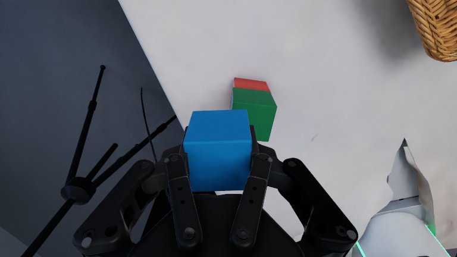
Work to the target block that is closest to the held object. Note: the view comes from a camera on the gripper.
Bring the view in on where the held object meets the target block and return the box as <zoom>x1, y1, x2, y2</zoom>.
<zoom>130, 30, 340, 240</zoom>
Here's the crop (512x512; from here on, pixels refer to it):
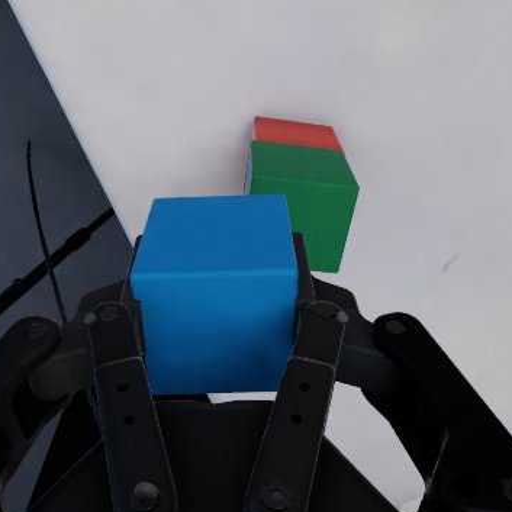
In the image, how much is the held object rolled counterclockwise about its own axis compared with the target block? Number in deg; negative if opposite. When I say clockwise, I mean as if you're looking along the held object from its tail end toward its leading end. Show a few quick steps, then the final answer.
Across its leading end, its midline runs from (160, 253) to (285, 250)
Matched to the target block, that would run from (160, 245) to (284, 258)
So it's rolled about 9° counterclockwise
Answer: 9
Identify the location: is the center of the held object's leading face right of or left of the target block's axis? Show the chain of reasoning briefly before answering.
Leading end at (222, 252), target block at (298, 227)
Gap along the axis ≈ 44.9 mm
Pushed straight on, it lands at (225, 201)
Its miss has a component of 70.4 px left
Scale that way ≈ 2.12 px/mm
Offset = 70.4 / 2.12 = 33.2 mm
Answer: left
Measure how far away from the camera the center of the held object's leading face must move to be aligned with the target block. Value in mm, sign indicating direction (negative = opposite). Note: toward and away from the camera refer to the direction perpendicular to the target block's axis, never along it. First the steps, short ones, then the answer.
Leading end at (222, 252), target block at (298, 227)
Gap along the axis ≈ 44.9 mm
Pushed straight on, it lands at (225, 201)
Its miss has a component of 32.4 px towards the camera
Scale that way ≈ 1.88 px/mm
Offset = 32.4 / 1.88 = 17.2 mm
Answer: 17.2
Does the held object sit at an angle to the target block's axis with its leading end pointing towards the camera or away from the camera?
towards
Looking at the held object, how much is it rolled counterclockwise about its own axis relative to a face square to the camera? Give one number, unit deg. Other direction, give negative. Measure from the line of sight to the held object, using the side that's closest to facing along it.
6
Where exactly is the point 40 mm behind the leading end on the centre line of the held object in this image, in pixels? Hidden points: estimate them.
(219, 319)
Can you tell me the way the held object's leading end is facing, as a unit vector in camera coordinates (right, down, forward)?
[0.00, -0.53, 0.85]
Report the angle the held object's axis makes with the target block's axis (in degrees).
2°
